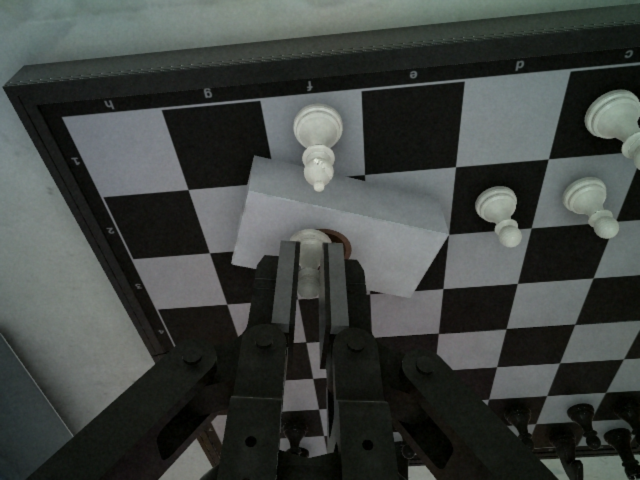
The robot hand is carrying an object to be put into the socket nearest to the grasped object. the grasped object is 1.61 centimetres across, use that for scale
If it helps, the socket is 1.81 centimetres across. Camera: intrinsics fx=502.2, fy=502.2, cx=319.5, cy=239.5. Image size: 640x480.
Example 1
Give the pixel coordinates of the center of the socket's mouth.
(322, 250)
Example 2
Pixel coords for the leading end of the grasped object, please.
(310, 244)
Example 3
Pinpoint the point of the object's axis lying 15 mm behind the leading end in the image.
(309, 273)
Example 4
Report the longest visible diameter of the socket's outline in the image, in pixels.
47 px
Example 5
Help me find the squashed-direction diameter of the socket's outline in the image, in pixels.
34 px
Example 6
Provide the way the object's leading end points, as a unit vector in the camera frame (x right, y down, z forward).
[0.01, -0.67, 0.75]
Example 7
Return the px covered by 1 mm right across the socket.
2.6
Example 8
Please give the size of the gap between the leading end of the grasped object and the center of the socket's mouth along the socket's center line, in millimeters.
2.5 mm
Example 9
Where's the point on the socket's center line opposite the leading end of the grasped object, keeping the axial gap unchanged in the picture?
(322, 255)
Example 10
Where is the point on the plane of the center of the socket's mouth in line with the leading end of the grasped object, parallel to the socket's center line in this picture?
(310, 239)
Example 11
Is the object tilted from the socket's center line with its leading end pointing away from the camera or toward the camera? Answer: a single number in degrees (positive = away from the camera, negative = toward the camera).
1
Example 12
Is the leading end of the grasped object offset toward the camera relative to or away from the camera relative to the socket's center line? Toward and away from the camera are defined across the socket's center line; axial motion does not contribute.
Toward
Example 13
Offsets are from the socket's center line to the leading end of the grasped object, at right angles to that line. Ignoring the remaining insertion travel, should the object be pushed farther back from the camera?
Yes.
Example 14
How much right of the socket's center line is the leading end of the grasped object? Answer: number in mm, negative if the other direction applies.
-4.6
